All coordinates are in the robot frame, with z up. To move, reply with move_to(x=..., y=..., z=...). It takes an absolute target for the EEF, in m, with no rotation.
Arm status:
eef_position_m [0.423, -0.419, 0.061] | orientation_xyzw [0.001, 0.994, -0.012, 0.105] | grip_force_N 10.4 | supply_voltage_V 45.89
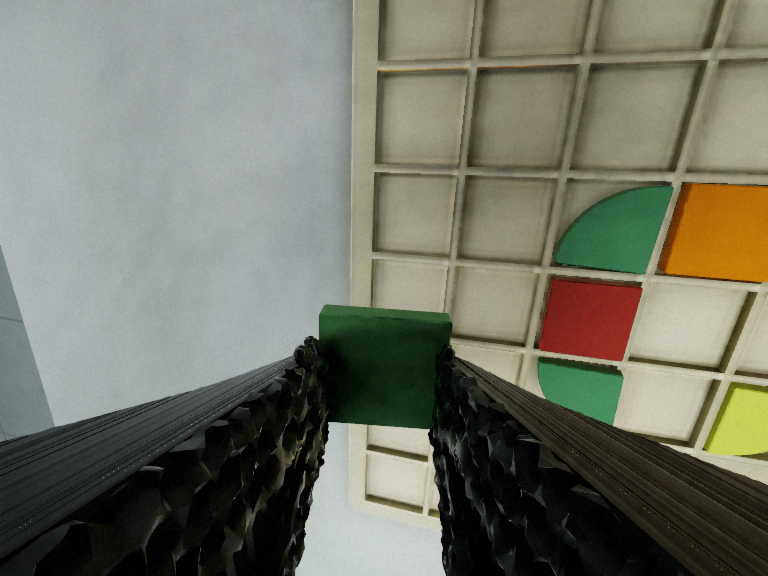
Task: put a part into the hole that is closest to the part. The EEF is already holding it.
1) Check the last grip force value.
10.4 N
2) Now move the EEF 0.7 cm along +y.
move_to(x=0.423, y=-0.412, z=0.061)
